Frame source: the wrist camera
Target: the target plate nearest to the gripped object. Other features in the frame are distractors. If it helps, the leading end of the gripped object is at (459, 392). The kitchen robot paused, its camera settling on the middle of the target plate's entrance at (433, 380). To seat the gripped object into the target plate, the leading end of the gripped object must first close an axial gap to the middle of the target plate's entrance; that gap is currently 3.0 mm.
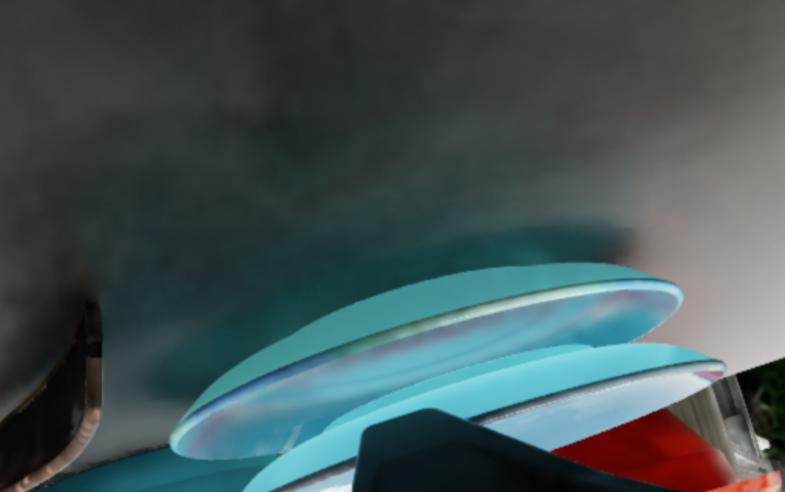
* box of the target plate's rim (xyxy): [183, 290, 669, 456]
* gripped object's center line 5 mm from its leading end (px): (467, 417)
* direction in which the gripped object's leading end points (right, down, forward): [-0.30, -0.94, 0.18]
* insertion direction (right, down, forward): [-0.29, -0.94, 0.18]
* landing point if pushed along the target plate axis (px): (455, 377)

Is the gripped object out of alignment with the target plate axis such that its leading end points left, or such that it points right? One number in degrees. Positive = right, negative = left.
-1

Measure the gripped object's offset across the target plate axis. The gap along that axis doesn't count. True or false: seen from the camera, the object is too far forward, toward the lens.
False

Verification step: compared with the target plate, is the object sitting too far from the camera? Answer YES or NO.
YES

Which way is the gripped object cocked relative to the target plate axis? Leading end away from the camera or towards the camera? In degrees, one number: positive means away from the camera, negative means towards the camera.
0
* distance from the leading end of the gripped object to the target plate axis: 6.3 mm
